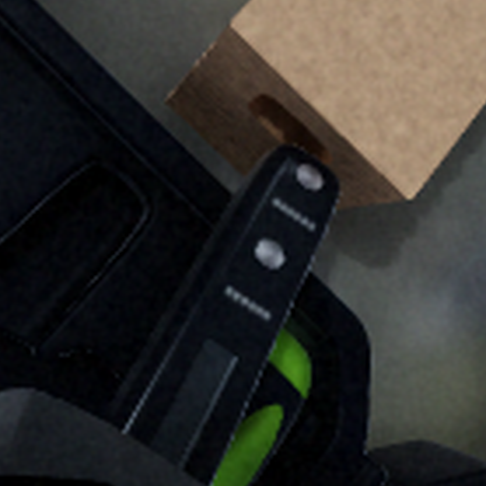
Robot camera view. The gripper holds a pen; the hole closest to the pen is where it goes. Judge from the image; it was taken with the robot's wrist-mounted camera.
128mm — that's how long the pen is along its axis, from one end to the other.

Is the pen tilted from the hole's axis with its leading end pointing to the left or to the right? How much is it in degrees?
Left, 11°
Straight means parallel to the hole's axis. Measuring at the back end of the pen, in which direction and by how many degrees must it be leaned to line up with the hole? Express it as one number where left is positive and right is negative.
+11°
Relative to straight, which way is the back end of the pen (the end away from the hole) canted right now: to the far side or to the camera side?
Camera side
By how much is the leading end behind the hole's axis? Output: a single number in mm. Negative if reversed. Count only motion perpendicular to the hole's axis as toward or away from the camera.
-3.2
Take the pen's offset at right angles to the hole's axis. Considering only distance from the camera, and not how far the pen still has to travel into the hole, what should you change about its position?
Move it farther from the camera
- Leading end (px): [307, 159]
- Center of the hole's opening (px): [289, 132]
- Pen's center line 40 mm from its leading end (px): [196, 370]
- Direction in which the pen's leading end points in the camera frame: [0.47, -0.81, 0.35]
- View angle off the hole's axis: 68°
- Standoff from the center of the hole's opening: 3.1 mm
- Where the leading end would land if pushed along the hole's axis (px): [317, 146]
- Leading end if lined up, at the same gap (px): [279, 144]
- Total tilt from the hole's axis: 12°
